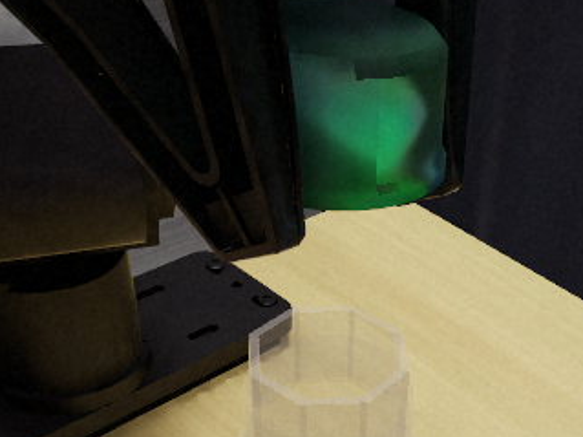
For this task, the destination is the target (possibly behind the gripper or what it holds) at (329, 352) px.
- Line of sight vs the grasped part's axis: 67 deg
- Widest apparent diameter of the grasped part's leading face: 232 px
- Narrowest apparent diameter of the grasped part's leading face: 92 px
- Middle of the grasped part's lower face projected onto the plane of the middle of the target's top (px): (330, 312)

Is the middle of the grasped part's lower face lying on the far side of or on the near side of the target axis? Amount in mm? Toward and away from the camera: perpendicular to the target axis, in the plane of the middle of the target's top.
Far side, 10 mm

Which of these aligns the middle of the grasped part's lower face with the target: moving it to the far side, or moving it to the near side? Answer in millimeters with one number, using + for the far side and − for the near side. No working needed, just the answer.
-10
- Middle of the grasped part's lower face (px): (331, 160)

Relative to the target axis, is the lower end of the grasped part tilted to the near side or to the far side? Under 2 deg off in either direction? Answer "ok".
Near side
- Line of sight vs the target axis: 51 deg
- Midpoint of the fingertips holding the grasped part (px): (354, 206)
